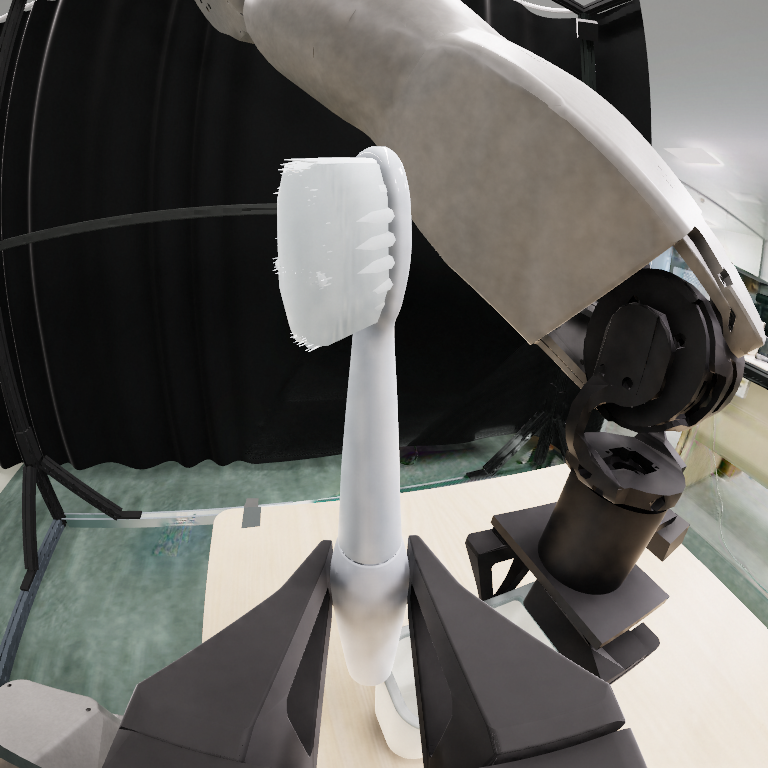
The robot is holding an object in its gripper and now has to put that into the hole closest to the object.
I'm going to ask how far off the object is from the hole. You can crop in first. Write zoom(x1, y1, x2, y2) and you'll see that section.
zoom(200, 458, 510, 768)
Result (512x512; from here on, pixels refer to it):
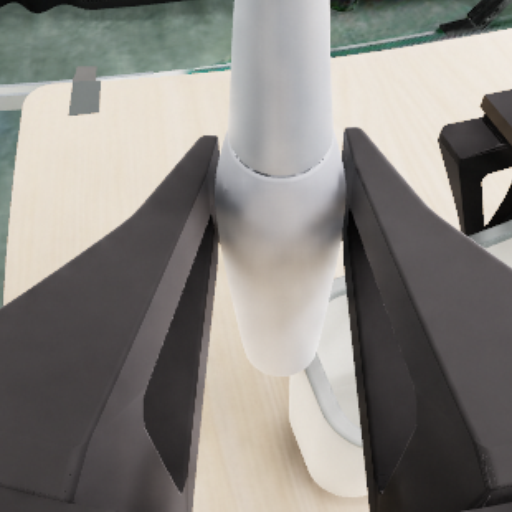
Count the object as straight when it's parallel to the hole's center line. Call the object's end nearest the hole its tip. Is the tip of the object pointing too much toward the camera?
No
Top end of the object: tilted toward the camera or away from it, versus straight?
Toward
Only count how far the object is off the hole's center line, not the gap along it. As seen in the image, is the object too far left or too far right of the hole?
Too far left
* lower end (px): (280, 345)
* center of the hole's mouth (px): (364, 361)
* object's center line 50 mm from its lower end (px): (280, 308)
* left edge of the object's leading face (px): (245, 337)
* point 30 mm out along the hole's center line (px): (375, 327)
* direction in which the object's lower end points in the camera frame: [-0.03, 0.82, 0.57]
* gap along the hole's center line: 0.0112 m
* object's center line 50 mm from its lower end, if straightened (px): (284, 275)
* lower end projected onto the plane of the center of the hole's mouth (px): (279, 357)
